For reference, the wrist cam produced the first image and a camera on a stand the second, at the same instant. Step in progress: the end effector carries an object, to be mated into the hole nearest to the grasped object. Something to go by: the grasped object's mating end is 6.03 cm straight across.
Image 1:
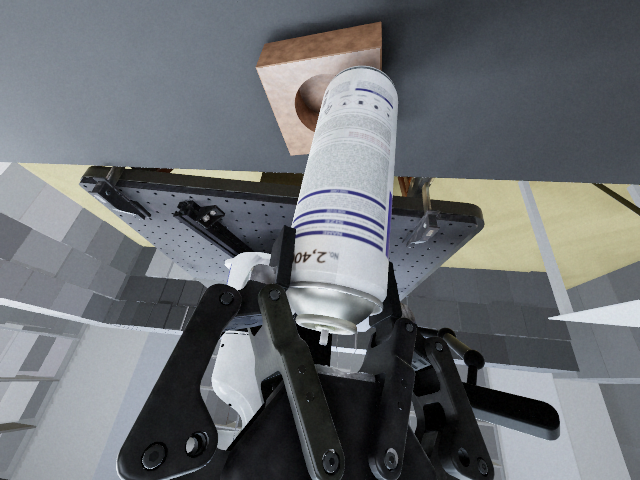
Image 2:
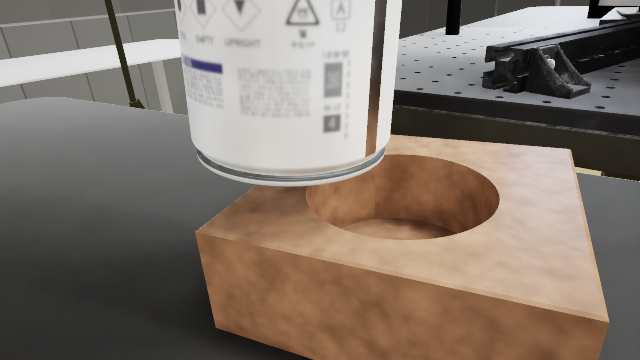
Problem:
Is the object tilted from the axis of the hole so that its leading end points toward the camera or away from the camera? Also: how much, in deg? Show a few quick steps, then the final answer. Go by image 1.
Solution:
If it were straight, the object would be seen about 34° from end-on
It's seen about 36° from end-on
Its back end leans 36 - 34 = 2° away from the camera, so its leading end points toward the camera
So: 2 degrees toward

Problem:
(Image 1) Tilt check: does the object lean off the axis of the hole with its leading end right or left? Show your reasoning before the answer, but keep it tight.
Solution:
Leading end at (360, 101)
50 mm back along its center line: (353, 146)
If it were straight, that would be at (358, 145)
The difference has a component of 4.5 px left
At about 1.36 px/mm, that's 4.5 / 1.36 = 3.3 mm
Its back end leans asin(3.3 / 50) = 4° that way, so its leading end points right
So: Right

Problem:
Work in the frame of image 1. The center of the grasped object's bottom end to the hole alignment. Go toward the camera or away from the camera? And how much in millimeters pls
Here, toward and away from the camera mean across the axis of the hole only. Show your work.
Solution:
Image 1: leading end at (360, 101), hole at (327, 108)
Image 2: leading end at (292, 146), hole at (398, 188)
Let g be the gap along the axis, d the offset away from image 1's camera, and s the offset to the right in image 1
s ≈ 27.8 mm
In image 1 it looks -8.2 mm out along the axis: 0.58 g + 0.81 d - 0.07 s = -8.2
In image 2 it looks 12.5 mm out along the axis: 0.9 g + 0.39 d + 0.2 s = 12.5
Solving: g = 16.0 mm, d = -19.2 mm
So: 19.2 mm away

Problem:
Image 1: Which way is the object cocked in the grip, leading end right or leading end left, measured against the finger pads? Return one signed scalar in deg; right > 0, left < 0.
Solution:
+1

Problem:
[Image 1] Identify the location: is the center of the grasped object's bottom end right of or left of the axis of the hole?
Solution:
Right

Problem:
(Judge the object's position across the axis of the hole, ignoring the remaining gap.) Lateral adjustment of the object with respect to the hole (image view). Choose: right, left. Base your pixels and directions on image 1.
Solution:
Left
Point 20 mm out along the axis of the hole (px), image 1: (325, 122)
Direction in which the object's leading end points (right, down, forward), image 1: [0.17, -0.89, 0.43]
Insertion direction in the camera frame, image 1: [0.10, -0.88, 0.46]
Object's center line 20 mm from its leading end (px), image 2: (291, 83)
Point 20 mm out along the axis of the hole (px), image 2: (400, 130)
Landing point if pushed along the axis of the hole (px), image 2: (296, 192)
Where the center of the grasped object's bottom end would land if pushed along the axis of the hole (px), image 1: (360, 89)
